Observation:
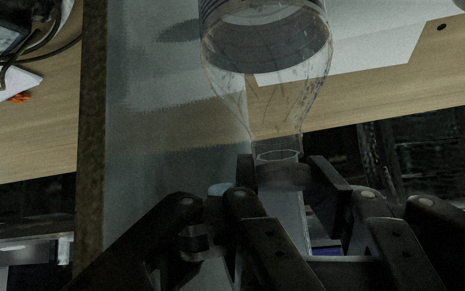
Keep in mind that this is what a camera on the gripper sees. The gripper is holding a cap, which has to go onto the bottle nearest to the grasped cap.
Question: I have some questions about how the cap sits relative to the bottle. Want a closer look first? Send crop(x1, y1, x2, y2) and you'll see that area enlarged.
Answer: crop(210, 100, 320, 210)
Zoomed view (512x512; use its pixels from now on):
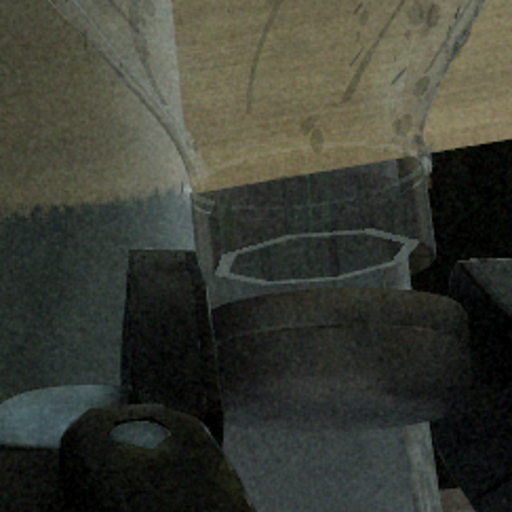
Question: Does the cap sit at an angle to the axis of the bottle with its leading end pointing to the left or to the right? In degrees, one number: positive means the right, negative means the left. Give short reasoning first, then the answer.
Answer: Leading end at (330, 317)
10 mm back along its center line: (336, 418)
If it were straight, that would be at (342, 418)
The difference has a component of 6.9 px to the left
At about 10.38 px/mm, that's 6.9 / 10.38 = 0.7 mm
Its back end leans asin(0.7 / 10) = 4° that way, so its leading end points to the right
=> +4
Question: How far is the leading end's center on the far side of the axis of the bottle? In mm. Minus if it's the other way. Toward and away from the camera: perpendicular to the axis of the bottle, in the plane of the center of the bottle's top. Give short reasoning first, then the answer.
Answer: Leading end at (330, 317), bottle at (315, 258)
Gap along the axis ≈ 6.7 mm
Pushed straight on, it lands at (322, 252)
Its miss has a component of 5.7 px nearer to the camera
Scale that way ≈ 2.45 px/mm
Offset = 5.7 / 2.45 = 2.3 mm
=> -2.3
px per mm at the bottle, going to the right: 10.0
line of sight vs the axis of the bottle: 76°
